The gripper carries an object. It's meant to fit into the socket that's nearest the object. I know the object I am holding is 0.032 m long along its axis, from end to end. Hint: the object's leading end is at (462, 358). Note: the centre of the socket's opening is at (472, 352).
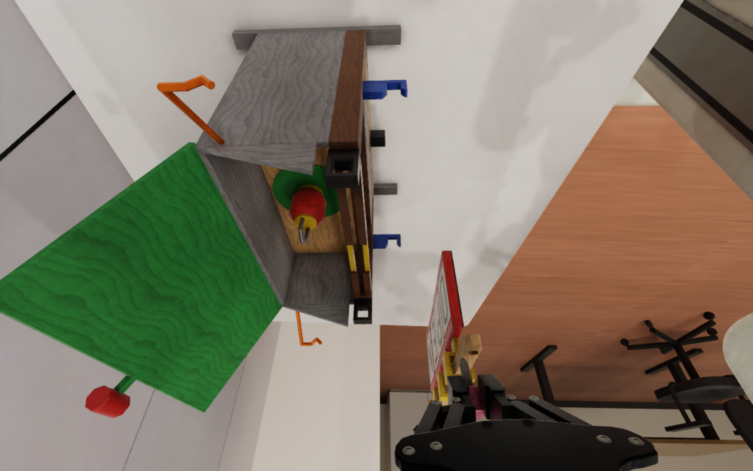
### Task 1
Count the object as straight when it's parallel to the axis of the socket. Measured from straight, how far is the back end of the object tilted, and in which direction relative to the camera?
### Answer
8°, toward the camera
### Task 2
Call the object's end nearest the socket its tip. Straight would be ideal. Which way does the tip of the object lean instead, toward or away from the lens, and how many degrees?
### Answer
Away from the lens, 8°
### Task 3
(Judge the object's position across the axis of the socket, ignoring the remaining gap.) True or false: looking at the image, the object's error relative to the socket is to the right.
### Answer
False
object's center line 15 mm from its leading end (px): (468, 383)
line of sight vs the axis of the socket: 71°
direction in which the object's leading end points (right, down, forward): [-0.03, -0.68, 0.73]
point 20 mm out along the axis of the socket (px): (478, 388)
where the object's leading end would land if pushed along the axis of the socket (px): (461, 354)
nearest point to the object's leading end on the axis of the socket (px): (473, 356)
